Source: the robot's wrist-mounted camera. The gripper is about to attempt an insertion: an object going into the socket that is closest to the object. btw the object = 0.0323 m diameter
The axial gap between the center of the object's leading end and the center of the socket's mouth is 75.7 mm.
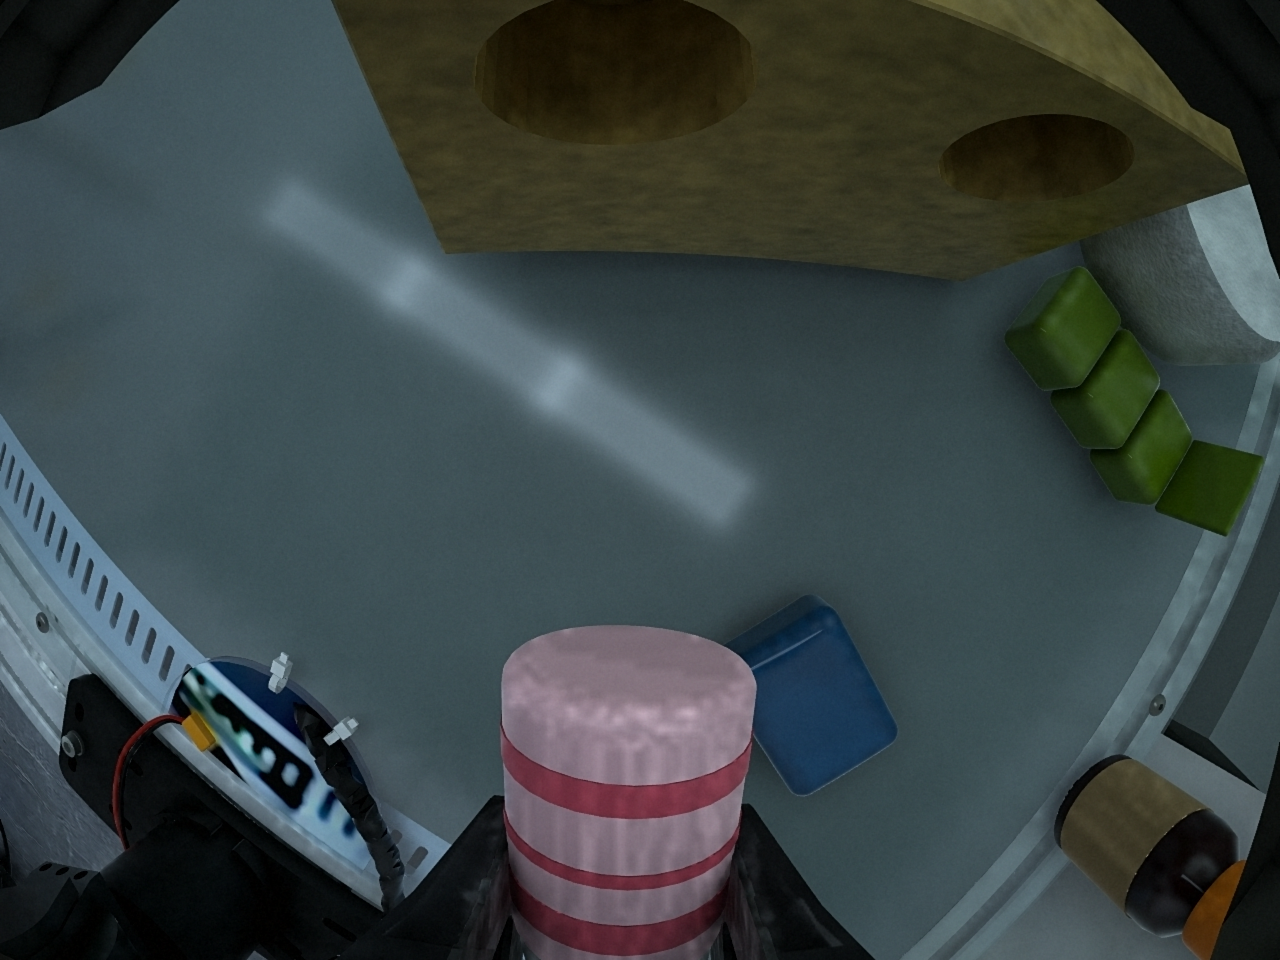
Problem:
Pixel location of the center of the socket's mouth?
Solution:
[615, 81]
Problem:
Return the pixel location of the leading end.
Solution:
[630, 657]
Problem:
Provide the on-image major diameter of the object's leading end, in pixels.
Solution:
250 px
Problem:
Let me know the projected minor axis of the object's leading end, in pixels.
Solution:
90 px
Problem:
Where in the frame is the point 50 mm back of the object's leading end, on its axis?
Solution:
[615, 937]
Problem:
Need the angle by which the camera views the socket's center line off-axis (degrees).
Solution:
56°
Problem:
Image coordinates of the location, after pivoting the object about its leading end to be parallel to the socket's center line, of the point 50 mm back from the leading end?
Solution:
[640, 940]
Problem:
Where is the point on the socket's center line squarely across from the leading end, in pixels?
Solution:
[629, 657]
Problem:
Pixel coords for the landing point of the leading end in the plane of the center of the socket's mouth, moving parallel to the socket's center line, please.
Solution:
[616, 80]
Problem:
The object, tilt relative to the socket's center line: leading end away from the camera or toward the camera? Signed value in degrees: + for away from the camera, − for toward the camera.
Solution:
-1
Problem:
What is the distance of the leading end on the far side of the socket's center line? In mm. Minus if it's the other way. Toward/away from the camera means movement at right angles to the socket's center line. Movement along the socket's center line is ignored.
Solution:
0
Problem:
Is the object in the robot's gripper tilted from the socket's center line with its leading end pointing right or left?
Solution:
right
